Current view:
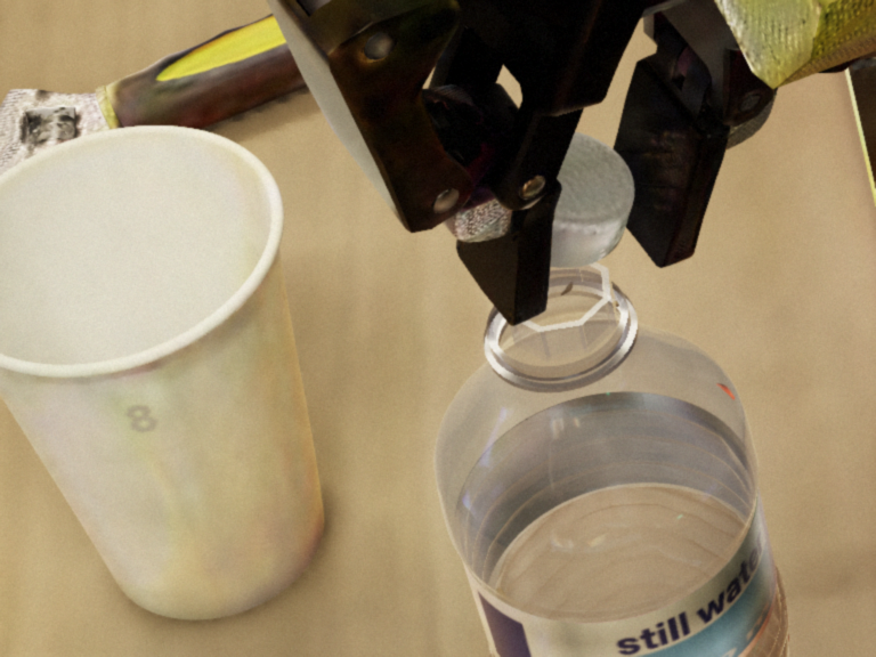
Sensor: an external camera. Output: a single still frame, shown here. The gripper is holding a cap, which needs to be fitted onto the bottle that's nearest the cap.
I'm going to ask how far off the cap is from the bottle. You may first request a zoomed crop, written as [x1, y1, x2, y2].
[350, 150, 650, 450]
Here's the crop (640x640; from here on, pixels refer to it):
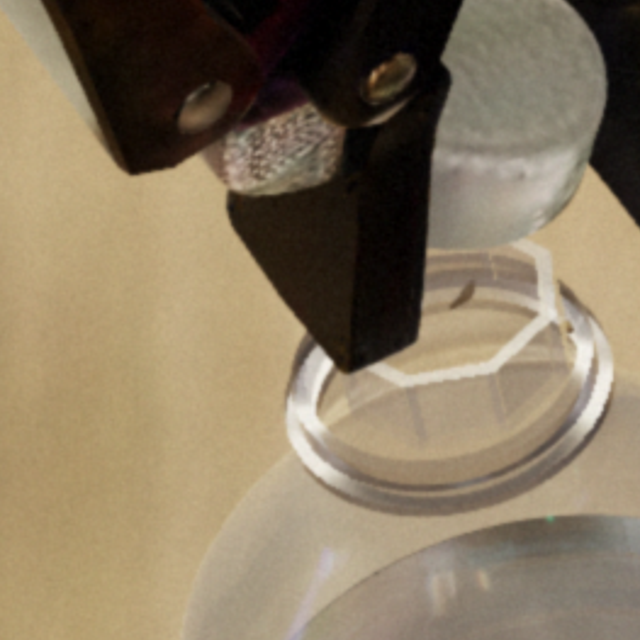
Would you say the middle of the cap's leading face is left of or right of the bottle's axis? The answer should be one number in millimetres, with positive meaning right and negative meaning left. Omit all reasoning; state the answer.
+3.3
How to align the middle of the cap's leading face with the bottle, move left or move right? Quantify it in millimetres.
left, 3.3 mm
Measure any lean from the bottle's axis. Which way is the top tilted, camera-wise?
Toward the camera.
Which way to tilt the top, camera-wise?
Away from the camera.
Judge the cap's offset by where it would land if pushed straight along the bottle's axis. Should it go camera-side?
Yes.
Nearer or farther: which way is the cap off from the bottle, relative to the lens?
Farther
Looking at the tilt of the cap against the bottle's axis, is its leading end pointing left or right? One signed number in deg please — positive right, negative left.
-16
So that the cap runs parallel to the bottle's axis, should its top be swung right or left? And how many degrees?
left, 16°
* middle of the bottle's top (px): (442, 301)
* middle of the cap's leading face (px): (439, 137)
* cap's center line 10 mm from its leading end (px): (453, 62)
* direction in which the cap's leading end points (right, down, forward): [-0.09, 0.62, 0.78]
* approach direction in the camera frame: [0.20, 0.70, 0.69]
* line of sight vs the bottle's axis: 47°
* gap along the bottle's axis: 11.9 mm
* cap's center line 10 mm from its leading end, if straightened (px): (419, 54)
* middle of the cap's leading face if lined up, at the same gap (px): (418, 205)
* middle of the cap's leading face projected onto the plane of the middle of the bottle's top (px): (463, 233)
